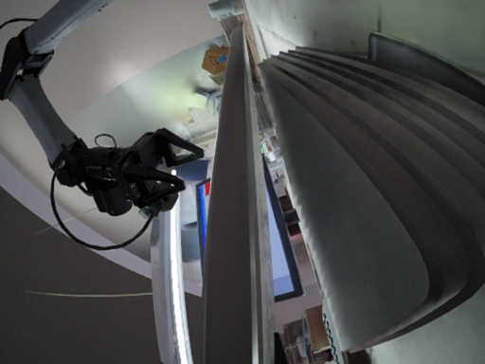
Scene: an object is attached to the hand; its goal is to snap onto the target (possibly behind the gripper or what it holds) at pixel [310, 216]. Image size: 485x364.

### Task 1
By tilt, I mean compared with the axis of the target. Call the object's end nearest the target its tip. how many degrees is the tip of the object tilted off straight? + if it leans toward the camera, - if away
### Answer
-4°
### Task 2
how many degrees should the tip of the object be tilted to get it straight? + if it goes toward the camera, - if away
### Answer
+4°
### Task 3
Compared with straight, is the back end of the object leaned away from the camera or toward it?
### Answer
Toward the camera
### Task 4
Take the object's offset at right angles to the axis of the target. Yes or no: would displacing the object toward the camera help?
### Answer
No
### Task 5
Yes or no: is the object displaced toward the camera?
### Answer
Yes
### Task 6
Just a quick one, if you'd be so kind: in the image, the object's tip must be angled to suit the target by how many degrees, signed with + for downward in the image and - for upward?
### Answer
-11°
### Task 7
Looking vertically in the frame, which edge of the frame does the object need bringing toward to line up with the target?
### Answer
The bottom edge
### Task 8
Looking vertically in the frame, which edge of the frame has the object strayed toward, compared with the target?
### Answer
The top edge
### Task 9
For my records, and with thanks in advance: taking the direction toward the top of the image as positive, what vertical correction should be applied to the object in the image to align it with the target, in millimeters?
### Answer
-8.2 mm
